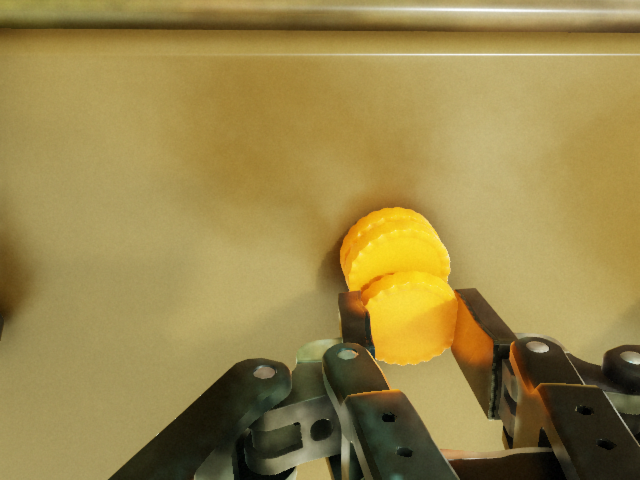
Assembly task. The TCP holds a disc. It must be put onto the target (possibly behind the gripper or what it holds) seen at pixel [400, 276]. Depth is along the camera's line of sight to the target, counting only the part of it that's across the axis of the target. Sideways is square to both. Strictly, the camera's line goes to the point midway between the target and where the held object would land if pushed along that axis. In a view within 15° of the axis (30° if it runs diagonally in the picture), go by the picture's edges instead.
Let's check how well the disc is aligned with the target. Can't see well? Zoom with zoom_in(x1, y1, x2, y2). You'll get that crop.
zoom_in(270, 190, 530, 450)
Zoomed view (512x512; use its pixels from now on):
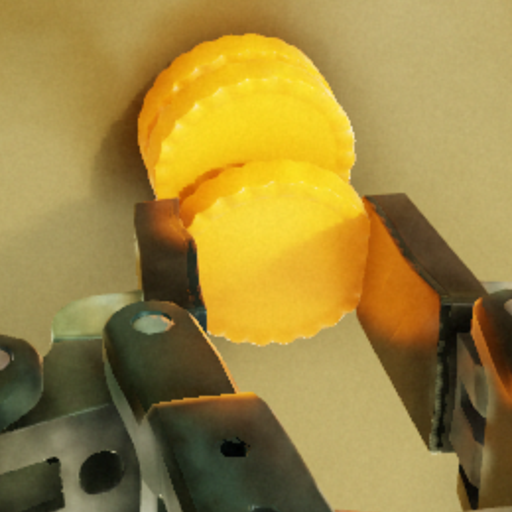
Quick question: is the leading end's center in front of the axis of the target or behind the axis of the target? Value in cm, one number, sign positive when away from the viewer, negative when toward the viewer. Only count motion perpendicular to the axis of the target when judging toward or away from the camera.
1.14
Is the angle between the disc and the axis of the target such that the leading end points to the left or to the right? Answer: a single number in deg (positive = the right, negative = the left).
7
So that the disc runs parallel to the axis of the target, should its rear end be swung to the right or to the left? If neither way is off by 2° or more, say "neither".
right
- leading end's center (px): (267, 241)
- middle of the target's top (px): (256, 170)
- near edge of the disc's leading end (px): (228, 167)
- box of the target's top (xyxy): [155, 79, 356, 252]
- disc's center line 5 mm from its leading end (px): (272, 261)
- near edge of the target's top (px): (216, 91)
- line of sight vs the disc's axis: 40°
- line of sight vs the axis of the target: 37°
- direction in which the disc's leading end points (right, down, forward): [-0.03, -0.51, 0.86]
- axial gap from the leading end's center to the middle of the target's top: 0.27 cm
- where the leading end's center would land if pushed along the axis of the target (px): (262, 231)
